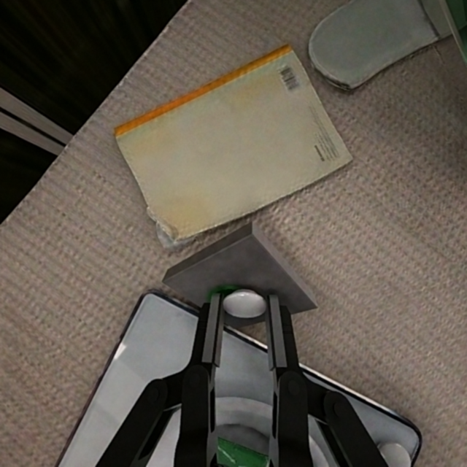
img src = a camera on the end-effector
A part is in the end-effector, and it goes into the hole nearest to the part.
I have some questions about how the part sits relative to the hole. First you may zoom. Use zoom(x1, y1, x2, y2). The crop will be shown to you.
zoom(180, 210, 310, 340)
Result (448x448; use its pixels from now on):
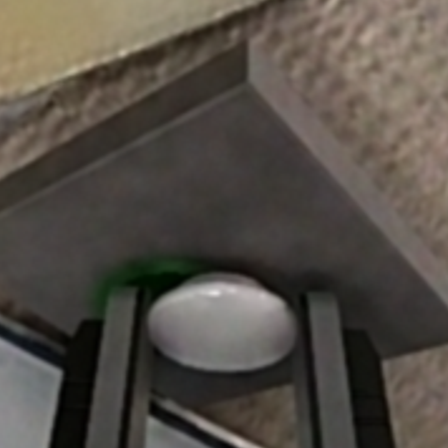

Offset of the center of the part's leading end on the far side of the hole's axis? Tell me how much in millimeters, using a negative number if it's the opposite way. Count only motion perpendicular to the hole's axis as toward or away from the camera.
-11.5

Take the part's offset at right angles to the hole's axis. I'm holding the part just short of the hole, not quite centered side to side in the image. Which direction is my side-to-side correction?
Leftward.

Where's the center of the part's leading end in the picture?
(222, 300)

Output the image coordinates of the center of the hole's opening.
(180, 313)

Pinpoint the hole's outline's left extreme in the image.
(110, 307)

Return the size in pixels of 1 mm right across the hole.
4.6

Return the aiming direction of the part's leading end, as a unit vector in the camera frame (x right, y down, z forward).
[0.06, -0.63, 0.78]

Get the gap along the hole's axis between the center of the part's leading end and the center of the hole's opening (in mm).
2.9 mm

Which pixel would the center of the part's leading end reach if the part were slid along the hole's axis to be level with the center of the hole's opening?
(222, 288)

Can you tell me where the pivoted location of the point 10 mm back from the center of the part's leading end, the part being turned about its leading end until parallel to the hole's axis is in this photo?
(220, 348)

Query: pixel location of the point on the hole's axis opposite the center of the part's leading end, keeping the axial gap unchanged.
(179, 326)
